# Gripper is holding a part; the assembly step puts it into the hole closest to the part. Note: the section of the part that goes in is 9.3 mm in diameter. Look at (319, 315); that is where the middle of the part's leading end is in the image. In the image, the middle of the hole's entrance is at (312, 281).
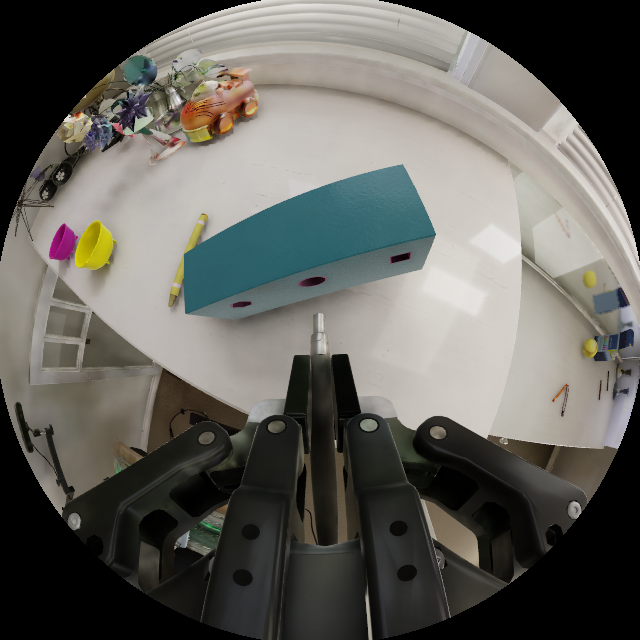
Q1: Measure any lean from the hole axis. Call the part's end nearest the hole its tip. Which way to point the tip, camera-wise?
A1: Toward the camera.
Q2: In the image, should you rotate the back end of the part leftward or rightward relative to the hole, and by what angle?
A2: Rightward, 8.4°
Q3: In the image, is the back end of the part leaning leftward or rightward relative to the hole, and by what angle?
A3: Leftward, 8.4°
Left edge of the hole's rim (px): (299, 284)
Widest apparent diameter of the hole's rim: 26 px
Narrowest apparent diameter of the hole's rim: 8 px
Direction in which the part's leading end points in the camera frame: [-0.03, -0.90, 0.43]
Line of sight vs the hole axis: 72.4°
